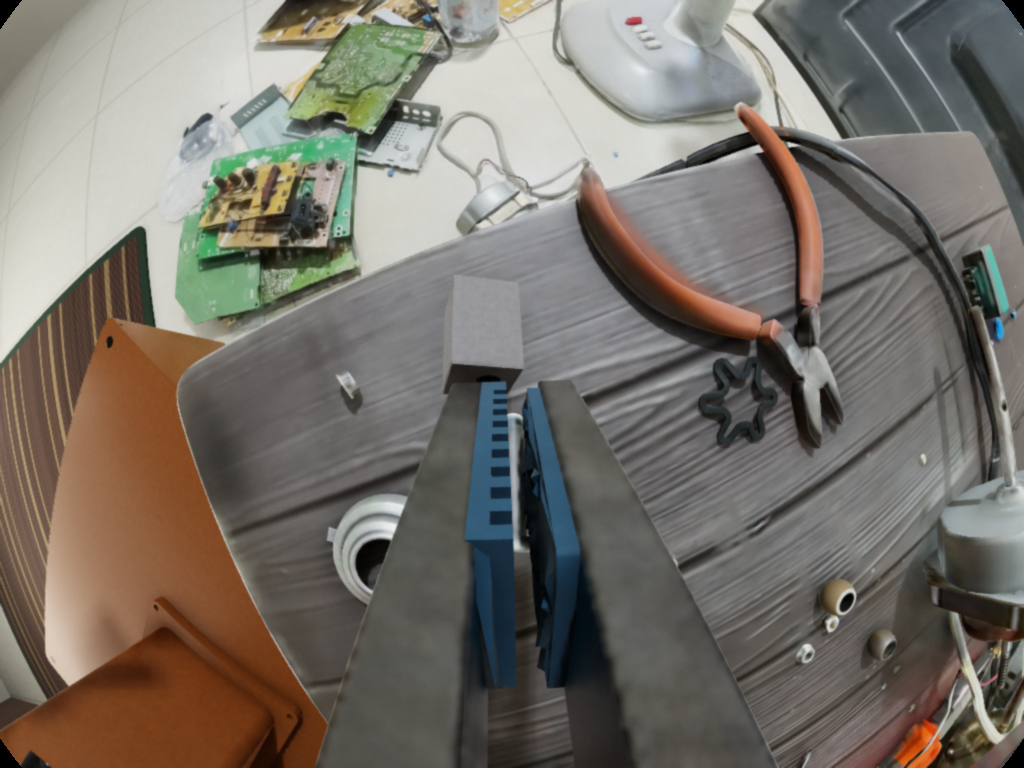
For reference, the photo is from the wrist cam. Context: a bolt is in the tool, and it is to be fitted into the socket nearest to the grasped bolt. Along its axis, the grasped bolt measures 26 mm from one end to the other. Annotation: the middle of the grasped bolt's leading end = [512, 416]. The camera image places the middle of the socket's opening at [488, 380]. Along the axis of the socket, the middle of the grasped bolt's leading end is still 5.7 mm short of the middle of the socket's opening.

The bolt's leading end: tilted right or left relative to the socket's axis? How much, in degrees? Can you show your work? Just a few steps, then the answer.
Leading end at [512, 416]
20 mm back along its center line: [515, 519]
If it were straight, that would be at [517, 519]
The difference has a component of 2.0 px left
At about 5.56 px/mm, that's 2.0 / 5.56 = 0.4 mm
Its rear end leans asin(0.4 / 20) = 1° that way, so its leading end points right
Answer: right, 1 degree
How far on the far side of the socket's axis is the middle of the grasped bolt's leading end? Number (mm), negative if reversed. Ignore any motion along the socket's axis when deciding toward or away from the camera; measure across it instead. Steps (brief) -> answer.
Leading end at [512, 416], socket at [488, 380]
Gap along the axis ≈ 5.7 mm
Pushed straight in, it lands at [511, 389]
Its miss has a component of 9.2 px away from the camera
Scale that way ≈ 2.13 px/mm
Offset = 9.2 / 2.13 = 4.3 mm
Answer: 4.3
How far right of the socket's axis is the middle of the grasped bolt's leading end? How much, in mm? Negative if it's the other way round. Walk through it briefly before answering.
Leading end at [512, 416], socket at [488, 380]
Gap along the axis ≈ 5.7 mm
Pushed straight in, it lands at [511, 389]
Its miss has a component of 22.2 px right
Scale that way ≈ 5.15 px/mm
Offset = 22.2 / 5.15 = 4.3 mm
Answer: 4.3
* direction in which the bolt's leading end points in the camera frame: [-0.03, -0.91, 0.42]
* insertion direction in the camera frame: [-0.05, -0.91, 0.41]
